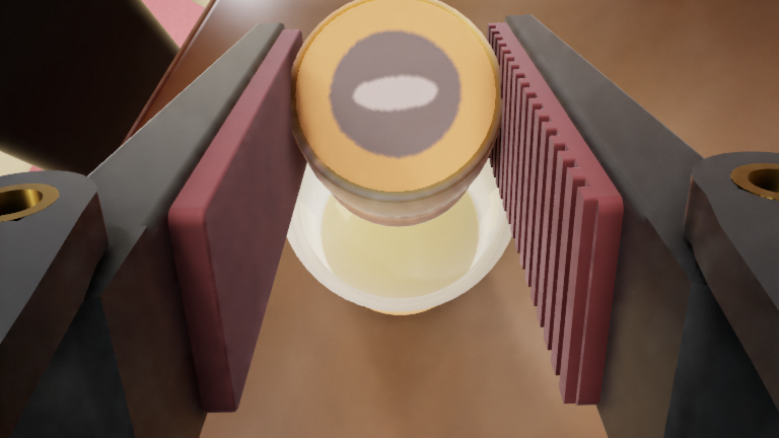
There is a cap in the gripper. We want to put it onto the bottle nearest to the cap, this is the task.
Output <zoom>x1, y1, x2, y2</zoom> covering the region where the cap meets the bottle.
<zoom>190, 0, 580, 390</zoom>
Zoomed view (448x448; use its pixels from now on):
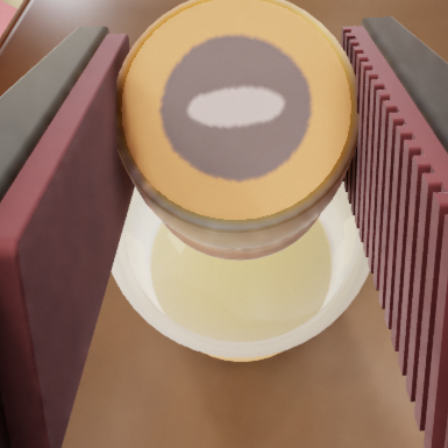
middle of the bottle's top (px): (238, 158)
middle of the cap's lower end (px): (237, 136)
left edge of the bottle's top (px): (145, 159)
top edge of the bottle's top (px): (238, 68)
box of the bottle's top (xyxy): [146, 70, 331, 250]
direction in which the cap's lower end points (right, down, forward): [0.03, 0.13, 0.99]
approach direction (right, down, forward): [0.02, 0.15, 0.99]
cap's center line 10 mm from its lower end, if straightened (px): (237, 114)
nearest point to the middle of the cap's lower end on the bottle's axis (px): (238, 107)
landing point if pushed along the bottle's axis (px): (238, 182)

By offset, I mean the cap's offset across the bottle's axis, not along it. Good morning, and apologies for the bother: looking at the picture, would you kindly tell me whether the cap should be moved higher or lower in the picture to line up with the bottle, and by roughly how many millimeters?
Higher, by 4 mm

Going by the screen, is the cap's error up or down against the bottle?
The error is down on the screen.

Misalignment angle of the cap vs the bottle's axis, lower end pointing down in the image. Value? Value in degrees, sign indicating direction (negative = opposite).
-1

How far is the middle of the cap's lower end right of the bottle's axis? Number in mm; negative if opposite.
0

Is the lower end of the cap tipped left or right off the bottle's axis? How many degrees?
1° right
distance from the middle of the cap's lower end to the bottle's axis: 4 mm
